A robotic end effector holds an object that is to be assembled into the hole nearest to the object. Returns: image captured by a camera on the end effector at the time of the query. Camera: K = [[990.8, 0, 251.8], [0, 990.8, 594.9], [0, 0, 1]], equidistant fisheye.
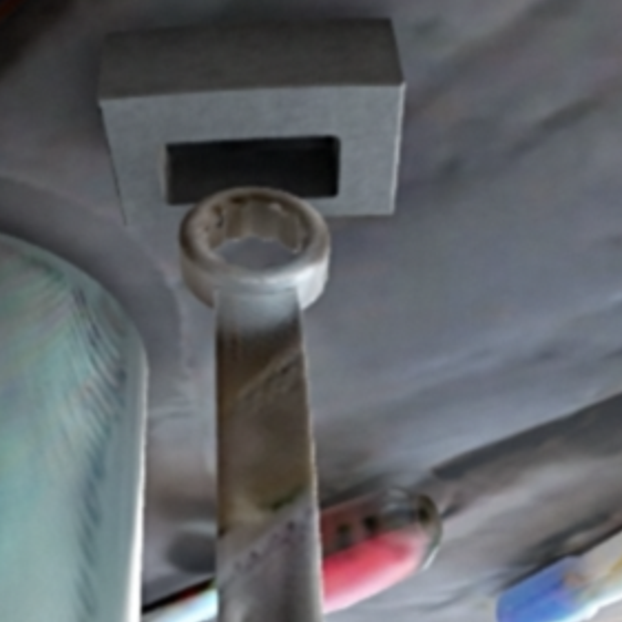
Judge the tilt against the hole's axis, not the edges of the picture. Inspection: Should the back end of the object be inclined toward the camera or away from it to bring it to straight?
The back end should be inclined 6° away from the camera.

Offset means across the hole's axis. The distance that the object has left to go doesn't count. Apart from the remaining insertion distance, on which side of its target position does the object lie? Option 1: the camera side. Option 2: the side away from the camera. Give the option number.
2

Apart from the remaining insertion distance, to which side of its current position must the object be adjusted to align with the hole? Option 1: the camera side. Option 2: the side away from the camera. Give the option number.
1

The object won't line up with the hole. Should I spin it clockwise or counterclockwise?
Spin it 3° counterclockwise.
